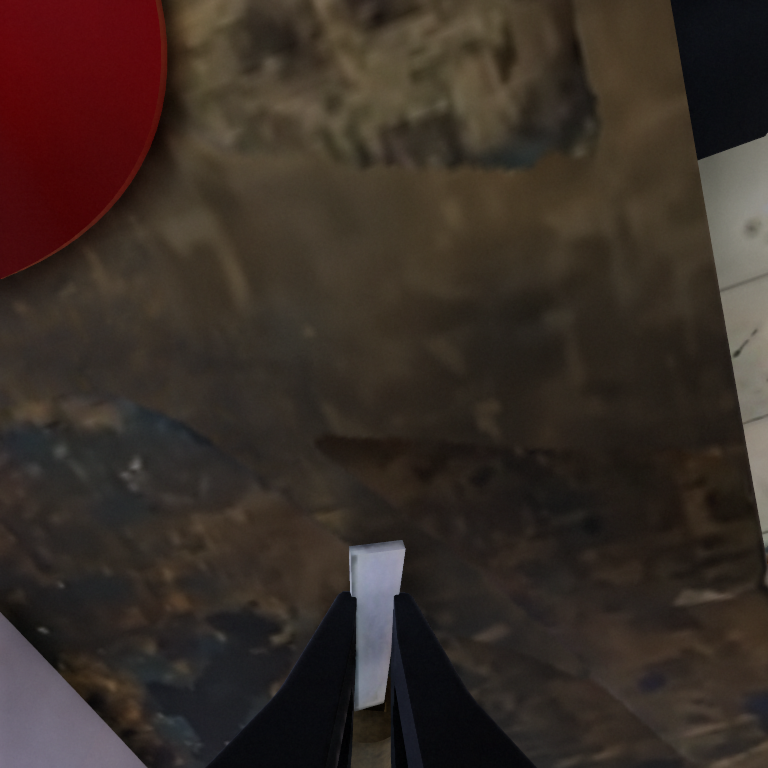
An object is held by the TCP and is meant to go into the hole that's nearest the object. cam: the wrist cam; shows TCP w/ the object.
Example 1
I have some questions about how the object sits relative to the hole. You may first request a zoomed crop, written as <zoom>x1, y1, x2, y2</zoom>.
<zoom>240, 540, 440, 740</zoom>
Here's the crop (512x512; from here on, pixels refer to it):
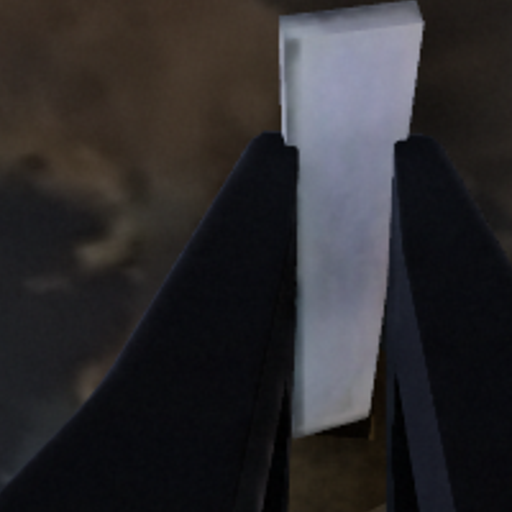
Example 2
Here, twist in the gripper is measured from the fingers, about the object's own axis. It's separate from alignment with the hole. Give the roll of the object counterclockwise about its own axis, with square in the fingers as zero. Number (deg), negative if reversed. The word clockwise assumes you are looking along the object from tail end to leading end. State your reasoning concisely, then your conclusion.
Across its leading end, its midline runs from [289, 425] to [365, 414]
Square in the fingers, that would run from [289, 418] to [365, 421]
So it's rolled about 11° counterclockwise
=> +11
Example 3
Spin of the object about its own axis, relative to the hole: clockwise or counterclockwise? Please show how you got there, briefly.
Across its leading end, its midline runs from [289, 425] to [365, 414]
Matched to the hole, that would run from [289, 418] to [365, 421]
So it's rolled about 12° counterclockwise
=> counterclockwise
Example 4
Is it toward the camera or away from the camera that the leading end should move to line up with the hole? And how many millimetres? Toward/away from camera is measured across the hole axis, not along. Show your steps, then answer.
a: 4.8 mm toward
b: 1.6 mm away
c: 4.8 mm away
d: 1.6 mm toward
Leading end at [327, 419], hole at [319, 417]
Gap along the axis ≈ 1.7 mm
Pushed straight in, it lands at [325, 436]
Its miss has a component of 18.1 px toward the camera
Scale that way ≈ 11.5 px/mm
Offset = 18.1 / 11.5 = 1.6 mm
=> b
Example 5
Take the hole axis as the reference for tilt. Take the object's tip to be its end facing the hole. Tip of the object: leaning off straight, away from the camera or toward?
Away
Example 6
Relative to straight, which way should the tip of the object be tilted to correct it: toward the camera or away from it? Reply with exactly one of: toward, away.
toward
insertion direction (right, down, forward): [-0.11, 0.93, 0.36]
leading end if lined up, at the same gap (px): [321, 400]
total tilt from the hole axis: 4 deg
